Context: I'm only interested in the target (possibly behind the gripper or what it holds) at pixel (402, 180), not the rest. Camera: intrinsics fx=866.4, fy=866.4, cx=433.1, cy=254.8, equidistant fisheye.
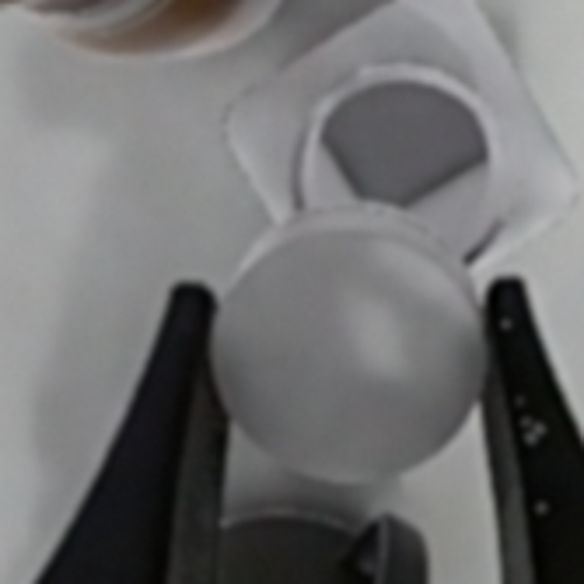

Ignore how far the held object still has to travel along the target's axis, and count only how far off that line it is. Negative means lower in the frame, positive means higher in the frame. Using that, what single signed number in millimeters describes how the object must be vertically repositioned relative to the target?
+23.0 mm
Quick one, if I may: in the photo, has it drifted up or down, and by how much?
Down, 23.0 mm
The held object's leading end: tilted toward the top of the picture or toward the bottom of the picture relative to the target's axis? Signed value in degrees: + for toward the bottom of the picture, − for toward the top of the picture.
-1
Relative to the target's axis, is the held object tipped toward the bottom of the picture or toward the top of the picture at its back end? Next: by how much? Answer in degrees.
down, 1°
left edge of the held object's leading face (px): (228, 325)
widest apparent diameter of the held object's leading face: 252 px
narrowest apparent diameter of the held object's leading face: 235 px
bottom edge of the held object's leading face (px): (357, 437)
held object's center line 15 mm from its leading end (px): (348, 360)
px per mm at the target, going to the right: 6.2
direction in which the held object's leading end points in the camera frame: [-0.04, -0.27, 0.96]
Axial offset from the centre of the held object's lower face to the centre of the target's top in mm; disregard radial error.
Can't tell exactly from nearly end-on: roughly 0 to 6 mm. A side view would settle it.
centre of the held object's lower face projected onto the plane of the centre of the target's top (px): (354, 316)
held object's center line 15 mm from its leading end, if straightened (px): (348, 358)
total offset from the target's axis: 24.4 mm
